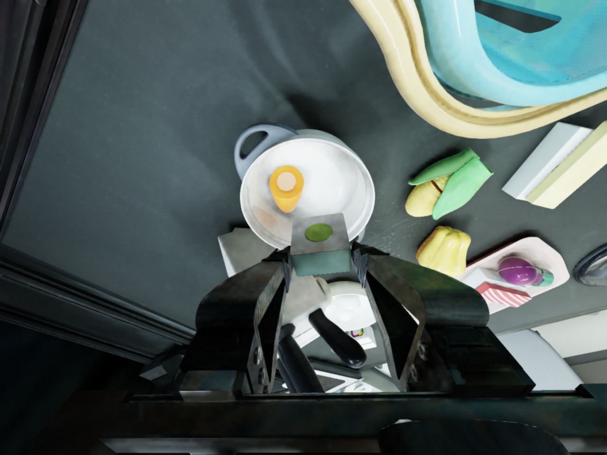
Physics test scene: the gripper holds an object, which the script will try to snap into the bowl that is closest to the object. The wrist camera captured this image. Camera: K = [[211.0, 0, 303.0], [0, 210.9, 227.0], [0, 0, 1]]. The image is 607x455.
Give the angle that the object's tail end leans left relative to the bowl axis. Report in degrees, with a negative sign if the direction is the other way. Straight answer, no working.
0
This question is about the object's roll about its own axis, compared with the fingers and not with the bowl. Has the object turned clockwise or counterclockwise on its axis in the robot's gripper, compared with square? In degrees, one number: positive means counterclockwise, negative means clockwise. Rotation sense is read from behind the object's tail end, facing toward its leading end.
+8
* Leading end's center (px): [319, 226]
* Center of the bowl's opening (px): [307, 207]
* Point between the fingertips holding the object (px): [321, 248]
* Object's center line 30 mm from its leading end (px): [321, 255]
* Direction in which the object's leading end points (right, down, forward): [0.02, -0.63, 0.78]
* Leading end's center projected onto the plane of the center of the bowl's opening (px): [318, 205]
